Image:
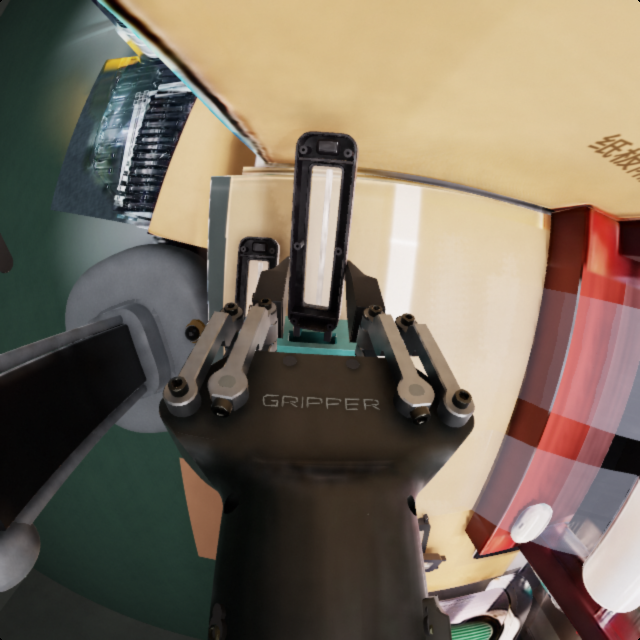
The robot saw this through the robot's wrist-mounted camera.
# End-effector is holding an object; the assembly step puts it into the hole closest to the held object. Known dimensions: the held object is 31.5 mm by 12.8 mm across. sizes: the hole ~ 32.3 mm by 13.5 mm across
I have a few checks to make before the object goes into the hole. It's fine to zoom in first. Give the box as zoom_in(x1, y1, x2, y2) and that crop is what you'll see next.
zoom_in(170, 140, 450, 420)
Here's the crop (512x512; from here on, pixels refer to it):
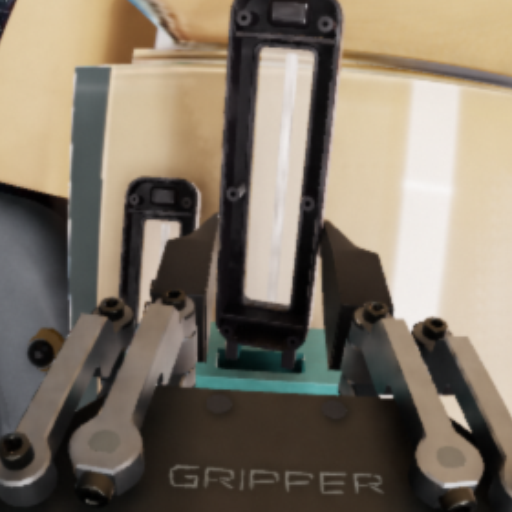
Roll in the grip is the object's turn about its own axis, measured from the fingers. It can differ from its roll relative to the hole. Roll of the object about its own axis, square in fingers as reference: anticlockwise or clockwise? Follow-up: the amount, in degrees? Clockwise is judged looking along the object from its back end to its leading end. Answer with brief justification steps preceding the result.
Across its leading end, its midline runs from (227, 352) to (294, 364)
Square in the fingers, that would run from (226, 356) to (295, 360)
So it's rolled about 12° clockwise
Answer: Clockwise, 12 degrees
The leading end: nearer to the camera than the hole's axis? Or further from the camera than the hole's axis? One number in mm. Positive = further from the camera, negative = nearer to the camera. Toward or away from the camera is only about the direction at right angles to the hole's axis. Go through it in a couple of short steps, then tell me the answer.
Leading end at (260, 358), hole at (260, 360)
Gap along the axis ≈ 4.5 mm
Pushed straight in, it lands at (260, 368)
Its miss has a component of 8.0 px nearer to the camera
Scale that way ≈ 1.55 px/mm
Offset = 8.0 / 1.55 = 5.2 mm
Answer: -5.2
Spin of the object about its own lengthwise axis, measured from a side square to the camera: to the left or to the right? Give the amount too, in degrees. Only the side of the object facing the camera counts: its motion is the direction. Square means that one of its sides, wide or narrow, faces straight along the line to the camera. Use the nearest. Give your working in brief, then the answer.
Across its leading end, its midline runs from (227, 352) to (294, 364)
Square to the camera, that would run from (226, 355) to (295, 361)
So it's rolled about 9° to the left
Answer: Left, 9 degrees
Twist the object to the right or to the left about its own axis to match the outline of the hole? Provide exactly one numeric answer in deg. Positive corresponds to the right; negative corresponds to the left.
11
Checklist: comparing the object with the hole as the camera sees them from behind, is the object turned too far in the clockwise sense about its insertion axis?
Yes
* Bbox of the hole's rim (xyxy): [214, 348, 305, 374]
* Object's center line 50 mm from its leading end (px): (271, 224)
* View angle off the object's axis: 57 degrees
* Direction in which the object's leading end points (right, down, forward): [-0.08, 0.86, 0.50]
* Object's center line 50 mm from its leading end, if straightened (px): (270, 224)
